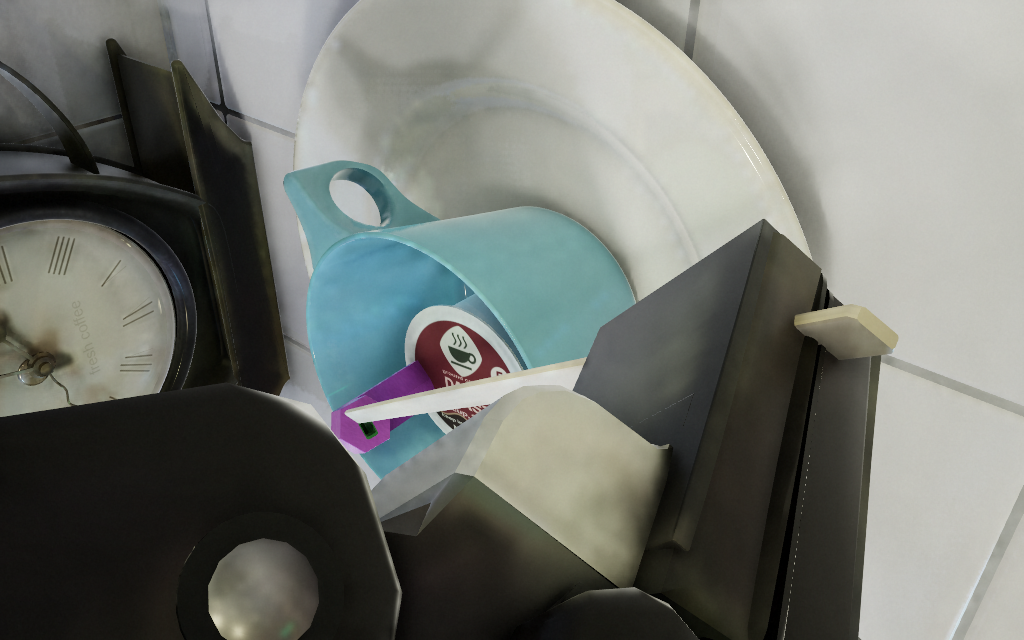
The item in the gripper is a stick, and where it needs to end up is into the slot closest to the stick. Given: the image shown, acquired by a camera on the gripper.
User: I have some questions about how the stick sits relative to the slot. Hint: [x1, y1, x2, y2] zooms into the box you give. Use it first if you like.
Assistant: [300, 370, 400, 470]
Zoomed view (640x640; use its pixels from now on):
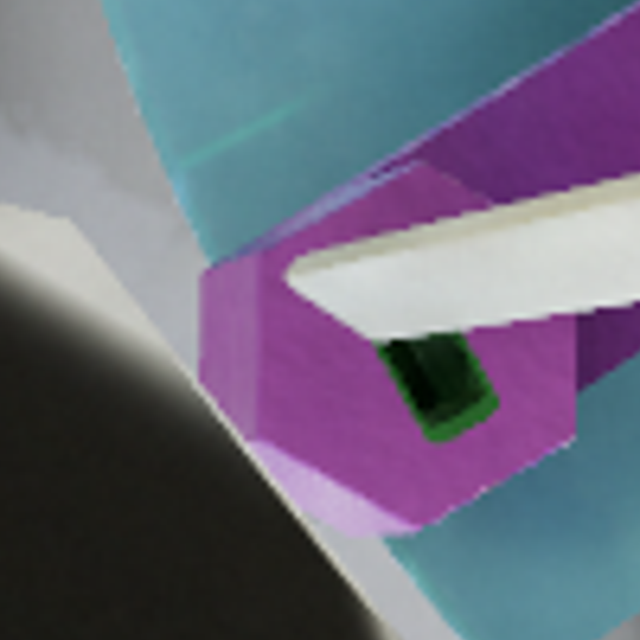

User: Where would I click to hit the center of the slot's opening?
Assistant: (421, 344)

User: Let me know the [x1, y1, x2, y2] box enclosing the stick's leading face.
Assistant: [279, 253, 396, 345]

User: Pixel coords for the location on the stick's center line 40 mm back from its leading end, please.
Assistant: (583, 258)

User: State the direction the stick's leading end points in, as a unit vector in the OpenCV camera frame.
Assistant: [-0.38, 0.14, 0.92]

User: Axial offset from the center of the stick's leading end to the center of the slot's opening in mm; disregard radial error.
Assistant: Hard to tell when looking along the axis: about 0 to 23 mm. A look from the side would help.

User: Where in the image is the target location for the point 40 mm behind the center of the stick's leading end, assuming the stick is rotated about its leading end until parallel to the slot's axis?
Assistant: (544, 241)

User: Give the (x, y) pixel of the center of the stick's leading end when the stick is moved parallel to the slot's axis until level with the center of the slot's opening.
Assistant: (327, 302)

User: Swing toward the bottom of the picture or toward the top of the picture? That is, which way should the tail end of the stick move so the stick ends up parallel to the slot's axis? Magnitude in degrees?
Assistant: Up, 1 deg

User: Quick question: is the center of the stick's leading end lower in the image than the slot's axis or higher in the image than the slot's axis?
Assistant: Higher

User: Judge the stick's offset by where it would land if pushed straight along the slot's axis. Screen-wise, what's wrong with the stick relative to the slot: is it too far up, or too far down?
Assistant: It's too far up on the screen.

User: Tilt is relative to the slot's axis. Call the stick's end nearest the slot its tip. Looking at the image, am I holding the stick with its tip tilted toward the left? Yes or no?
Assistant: Yes

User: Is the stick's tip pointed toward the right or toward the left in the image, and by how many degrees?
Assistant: Toward the left, 2°

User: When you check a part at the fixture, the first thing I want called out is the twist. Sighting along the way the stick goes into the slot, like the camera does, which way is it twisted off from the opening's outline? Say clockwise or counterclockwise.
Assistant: counterclockwise

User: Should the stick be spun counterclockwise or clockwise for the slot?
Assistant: Clockwise

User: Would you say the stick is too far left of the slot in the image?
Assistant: Yes

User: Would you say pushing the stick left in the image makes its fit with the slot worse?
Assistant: Yes
